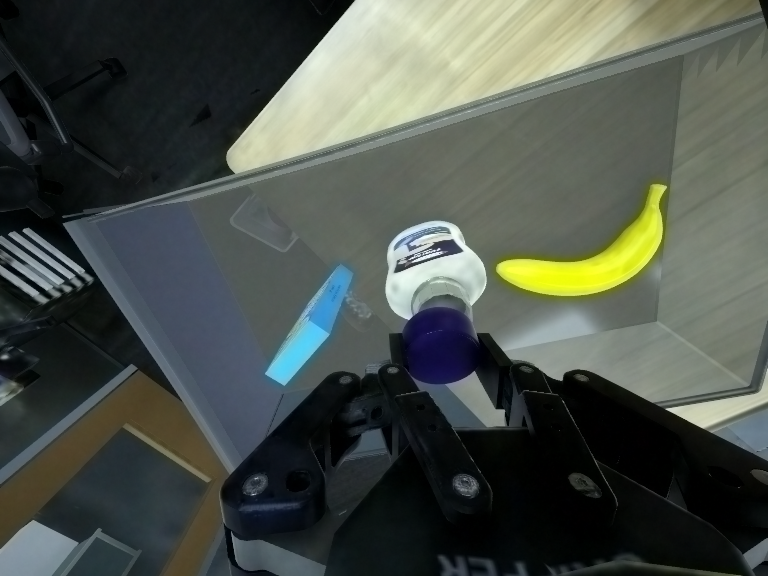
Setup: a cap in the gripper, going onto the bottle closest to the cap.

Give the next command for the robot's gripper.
Swing the cap's rear end 11.4° to the near side, pivoting on its leading end. Move the cap 6.1 mm right and 3.6 mm to the far side. Then push it straight on.
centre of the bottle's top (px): (443, 318)
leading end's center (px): (436, 335)
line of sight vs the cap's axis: 45.5°
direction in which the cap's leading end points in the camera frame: [-0.01, -0.58, 0.81]
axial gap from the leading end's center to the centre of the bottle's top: 21.8 mm
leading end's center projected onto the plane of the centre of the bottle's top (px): (432, 315)
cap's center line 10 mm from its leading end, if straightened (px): (439, 346)
